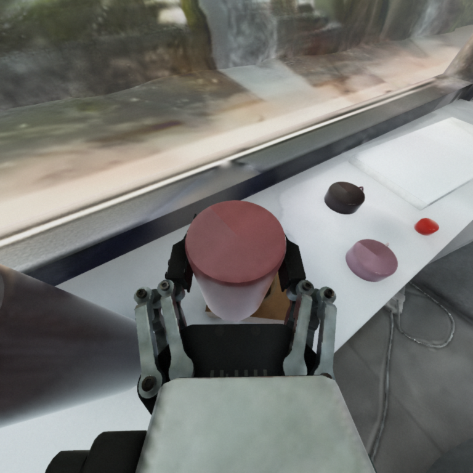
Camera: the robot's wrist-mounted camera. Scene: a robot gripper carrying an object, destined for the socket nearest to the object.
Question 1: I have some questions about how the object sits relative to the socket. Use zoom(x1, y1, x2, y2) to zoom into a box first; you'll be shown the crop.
zoom(170, 190, 350, 370)
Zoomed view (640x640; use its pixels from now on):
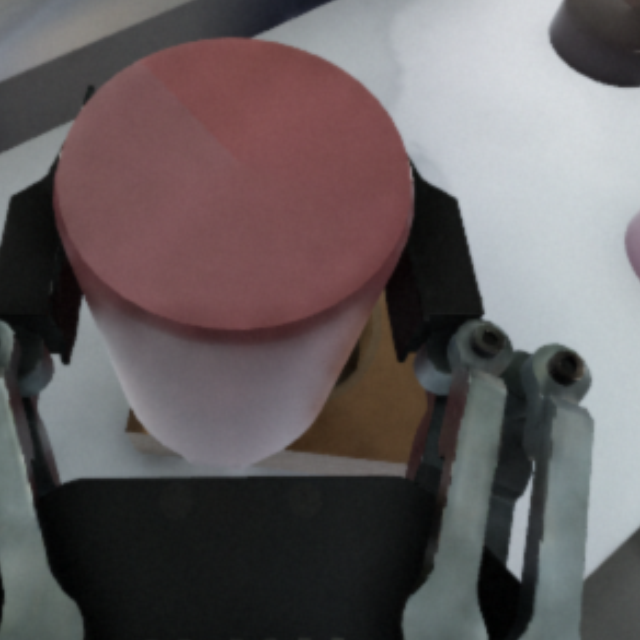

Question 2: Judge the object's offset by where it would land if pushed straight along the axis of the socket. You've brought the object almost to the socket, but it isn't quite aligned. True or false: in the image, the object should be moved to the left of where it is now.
False

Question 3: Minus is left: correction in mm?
19.1 mm

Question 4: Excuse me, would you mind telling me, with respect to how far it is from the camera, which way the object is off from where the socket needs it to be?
Too near the camera

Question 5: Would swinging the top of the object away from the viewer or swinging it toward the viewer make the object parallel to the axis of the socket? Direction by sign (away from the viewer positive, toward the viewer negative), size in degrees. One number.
0
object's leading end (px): (226, 376)
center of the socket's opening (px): (285, 311)
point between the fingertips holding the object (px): (231, 93)
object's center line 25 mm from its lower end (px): (227, 352)
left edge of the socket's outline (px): (199, 301)
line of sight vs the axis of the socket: 22°
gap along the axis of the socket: 13.6 mm
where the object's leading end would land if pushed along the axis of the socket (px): (226, 387)
